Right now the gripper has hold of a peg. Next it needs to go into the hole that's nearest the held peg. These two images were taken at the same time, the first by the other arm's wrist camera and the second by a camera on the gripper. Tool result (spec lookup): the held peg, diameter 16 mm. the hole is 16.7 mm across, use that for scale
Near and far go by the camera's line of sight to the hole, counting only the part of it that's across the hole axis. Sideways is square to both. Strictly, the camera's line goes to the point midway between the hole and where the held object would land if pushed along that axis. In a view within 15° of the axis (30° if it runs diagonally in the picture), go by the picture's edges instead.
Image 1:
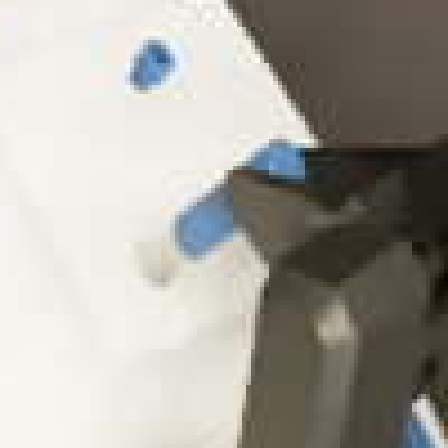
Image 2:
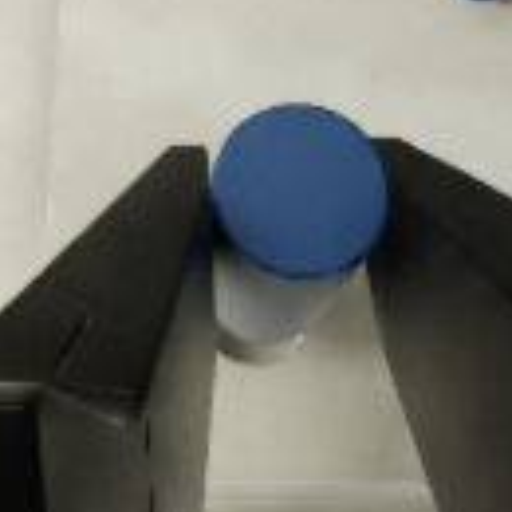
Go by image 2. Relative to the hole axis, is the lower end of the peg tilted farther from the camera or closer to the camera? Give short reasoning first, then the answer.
Lower end at [266, 281]
30 mm back along its center line: [284, 232]
If it were straight, that would be at [299, 196]
The difference has a component of 38.1 px closer to the camera
At about 8.83 px/mm, that's 38.1 / 8.83 = 4.3 mm
Its tail end leans asin(4.3 / 30) = 8° that way, so its lower end points farther from the camera
Answer: farther
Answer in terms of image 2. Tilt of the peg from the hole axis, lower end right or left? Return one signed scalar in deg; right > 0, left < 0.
0
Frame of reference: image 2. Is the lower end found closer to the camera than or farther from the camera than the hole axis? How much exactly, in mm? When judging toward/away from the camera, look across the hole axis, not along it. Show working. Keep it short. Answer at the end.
Image 2: lower end at [266, 281], hole at [252, 304]
Image 1: lower end at [190, 235], hole at [153, 262]
Let g be the gap along the axis, d the offset away from image 2's camera, and s the offset to the right in image 2
s ≈ 0.5 mm
In image 2 it looks 3.4 mm out along the axis: 0.29 g + 0.96 d - 0.01 s = 3.4
In image 1 it looks 14.4 mm out along the axis: 0.77 g + 0.38 d + 0.52 s = 14.4
Solving: g = 19.5 mm, d = -2.4 mm
Answer: 2.4 mm closer
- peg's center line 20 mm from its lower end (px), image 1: [228, 207]
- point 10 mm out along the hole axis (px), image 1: [170, 245]
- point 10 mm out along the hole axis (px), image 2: [260, 284]
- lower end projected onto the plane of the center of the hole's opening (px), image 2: [250, 321]
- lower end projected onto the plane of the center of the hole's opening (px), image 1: [156, 269]
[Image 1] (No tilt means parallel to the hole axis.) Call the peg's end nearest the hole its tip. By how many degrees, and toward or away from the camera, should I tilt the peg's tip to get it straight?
5 degrees, toward the camera.
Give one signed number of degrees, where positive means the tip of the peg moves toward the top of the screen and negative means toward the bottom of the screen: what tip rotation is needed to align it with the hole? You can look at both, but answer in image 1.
-7
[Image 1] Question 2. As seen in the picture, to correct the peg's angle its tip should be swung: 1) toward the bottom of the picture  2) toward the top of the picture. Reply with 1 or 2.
1
